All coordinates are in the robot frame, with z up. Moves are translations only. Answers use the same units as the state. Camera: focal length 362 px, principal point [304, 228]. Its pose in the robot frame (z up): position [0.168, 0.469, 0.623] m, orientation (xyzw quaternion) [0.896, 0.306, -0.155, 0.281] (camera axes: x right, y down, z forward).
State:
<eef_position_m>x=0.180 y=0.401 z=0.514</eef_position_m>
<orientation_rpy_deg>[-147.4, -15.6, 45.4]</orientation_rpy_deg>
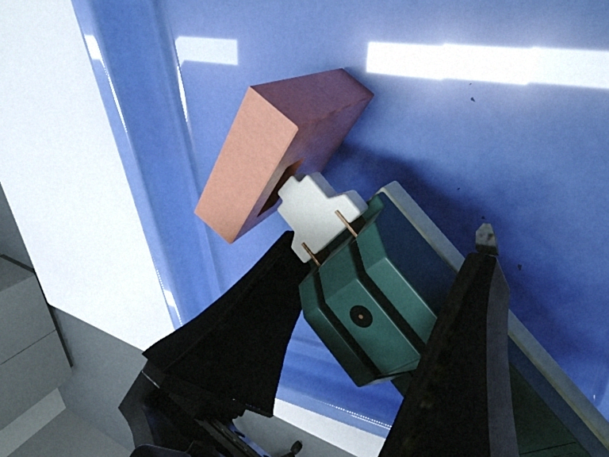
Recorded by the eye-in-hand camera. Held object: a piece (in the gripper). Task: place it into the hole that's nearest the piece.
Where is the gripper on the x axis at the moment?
0.180 m
